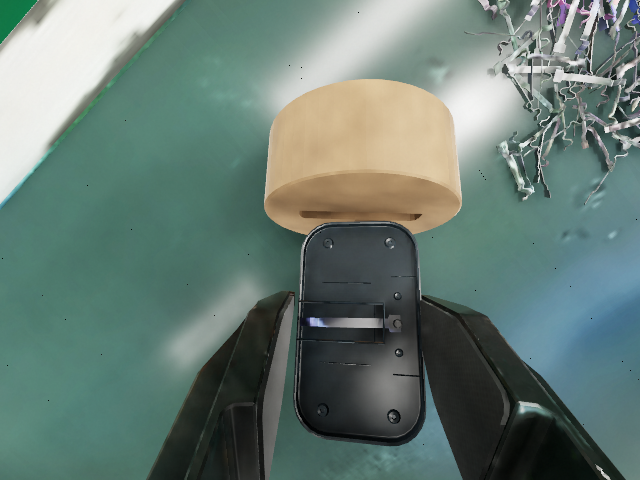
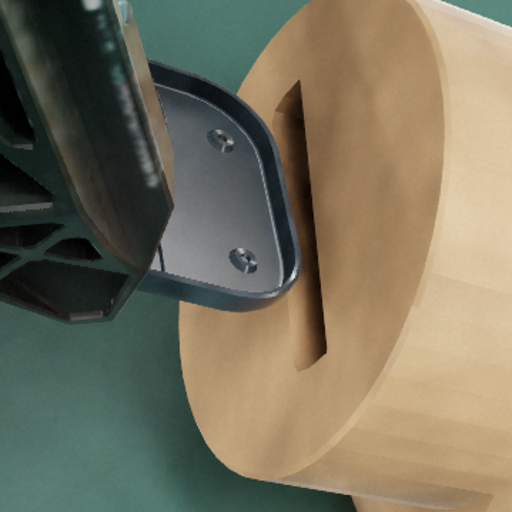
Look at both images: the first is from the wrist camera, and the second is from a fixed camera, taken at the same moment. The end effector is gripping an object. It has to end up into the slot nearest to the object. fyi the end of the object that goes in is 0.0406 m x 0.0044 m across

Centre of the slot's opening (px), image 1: [359, 216]
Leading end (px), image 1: [358, 223]
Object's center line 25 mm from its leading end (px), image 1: [358, 292]
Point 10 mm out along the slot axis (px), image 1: [359, 242]
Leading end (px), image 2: [282, 209]
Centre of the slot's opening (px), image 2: [297, 223]
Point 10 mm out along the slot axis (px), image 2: [232, 205]
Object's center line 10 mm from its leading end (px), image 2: [215, 190]
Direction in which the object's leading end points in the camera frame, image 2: [0.80, 0.23, 0.56]
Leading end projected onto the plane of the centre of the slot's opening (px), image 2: [303, 214]
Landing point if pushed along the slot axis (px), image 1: [358, 214]
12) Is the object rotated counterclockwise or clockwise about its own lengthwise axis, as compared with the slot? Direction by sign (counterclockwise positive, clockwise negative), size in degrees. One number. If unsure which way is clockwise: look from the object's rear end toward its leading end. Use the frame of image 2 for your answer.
+10.3
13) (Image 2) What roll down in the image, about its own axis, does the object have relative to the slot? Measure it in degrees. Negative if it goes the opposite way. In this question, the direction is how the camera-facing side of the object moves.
-10.3
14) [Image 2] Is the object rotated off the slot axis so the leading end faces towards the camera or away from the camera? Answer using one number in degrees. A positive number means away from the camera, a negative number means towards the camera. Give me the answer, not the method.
-0.3
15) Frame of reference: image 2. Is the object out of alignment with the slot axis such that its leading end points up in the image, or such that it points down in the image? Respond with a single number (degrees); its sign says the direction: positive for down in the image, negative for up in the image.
+0.4
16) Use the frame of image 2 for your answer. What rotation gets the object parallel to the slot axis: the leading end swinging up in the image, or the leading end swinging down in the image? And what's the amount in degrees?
0.4° up
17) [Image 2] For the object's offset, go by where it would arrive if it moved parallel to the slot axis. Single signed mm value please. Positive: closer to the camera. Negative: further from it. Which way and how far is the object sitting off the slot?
1.0
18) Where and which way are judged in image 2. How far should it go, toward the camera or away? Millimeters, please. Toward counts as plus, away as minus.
-1.0 mm
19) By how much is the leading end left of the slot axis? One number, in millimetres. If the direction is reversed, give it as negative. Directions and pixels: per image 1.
+0.3
